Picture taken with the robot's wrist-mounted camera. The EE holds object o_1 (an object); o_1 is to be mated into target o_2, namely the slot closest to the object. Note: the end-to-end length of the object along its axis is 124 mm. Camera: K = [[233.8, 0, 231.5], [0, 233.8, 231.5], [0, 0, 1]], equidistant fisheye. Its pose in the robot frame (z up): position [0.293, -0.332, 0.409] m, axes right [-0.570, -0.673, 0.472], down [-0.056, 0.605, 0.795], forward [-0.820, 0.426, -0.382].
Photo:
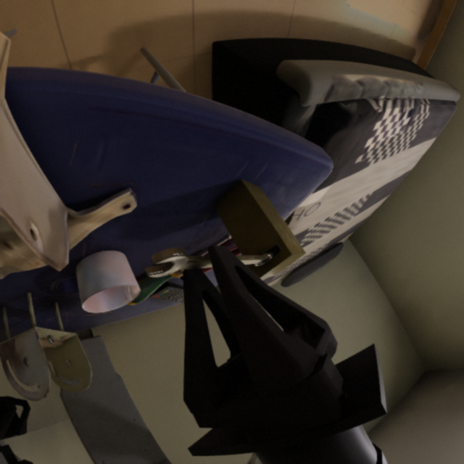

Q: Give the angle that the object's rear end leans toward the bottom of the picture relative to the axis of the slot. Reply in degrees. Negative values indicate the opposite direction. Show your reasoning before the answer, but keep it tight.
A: Leading end at (268, 259)
50 mm back along its center line: (237, 260)
If it were straight, that would be at (236, 262)
The difference has a component of 1.1 px toward the top of the picture
At about 1.44 px/mm, that's 1.1 / 1.44 = 0.8 mm
Its rear end leans asin(0.8 / 50) = 1° that way, so its leading end points toward the bottom of the picture
=> -1
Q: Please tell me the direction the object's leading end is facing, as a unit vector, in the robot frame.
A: [-1.00, 0.02, 0.01]
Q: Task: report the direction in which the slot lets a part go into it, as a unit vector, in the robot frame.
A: [-1.00, 0.00, 0.00]
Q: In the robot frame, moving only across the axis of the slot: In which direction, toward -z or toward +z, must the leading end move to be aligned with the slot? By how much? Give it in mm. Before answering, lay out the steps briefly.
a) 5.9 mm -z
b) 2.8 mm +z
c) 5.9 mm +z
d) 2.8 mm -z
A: Move toward the bottom of the picture ≈ -4.2 mm, along [0.00, 0.50, 0.86]
Move further from the camera ≈ -1.7 mm, along [0.00, 0.86, -0.50]
z: -4.2 × 0.86 + -1.7 × -0.5 = -2.8 mm
=> d
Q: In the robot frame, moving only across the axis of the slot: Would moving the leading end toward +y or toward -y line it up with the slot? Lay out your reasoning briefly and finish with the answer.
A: Move toward the bottom of the picture ≈ -4.2 mm, along [0.00, 0.50, 0.86]
Move further from the camera ≈ -1.7 mm, along [0.00, 0.86, -0.50]
y: -4.2 × 0.5 + -1.7 × 0.86 = -3.6 mm
=> -y
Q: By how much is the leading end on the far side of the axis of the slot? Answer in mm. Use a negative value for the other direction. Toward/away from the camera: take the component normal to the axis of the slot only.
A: 1.7
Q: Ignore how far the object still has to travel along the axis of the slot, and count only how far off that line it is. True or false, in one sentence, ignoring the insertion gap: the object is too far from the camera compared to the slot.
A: True, it is too far from the camera.
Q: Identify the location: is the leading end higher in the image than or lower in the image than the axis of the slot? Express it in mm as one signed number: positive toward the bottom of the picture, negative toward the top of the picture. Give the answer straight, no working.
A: 4.2
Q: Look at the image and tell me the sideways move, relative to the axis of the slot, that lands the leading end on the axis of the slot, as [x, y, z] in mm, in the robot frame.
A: [0.0, -3.6, -2.8]
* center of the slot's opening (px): (269, 254)
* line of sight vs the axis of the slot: 26°
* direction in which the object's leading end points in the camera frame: [0.56, 0.07, 0.83]
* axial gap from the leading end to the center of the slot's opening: 0.6 mm
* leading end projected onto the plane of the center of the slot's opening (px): (268, 258)
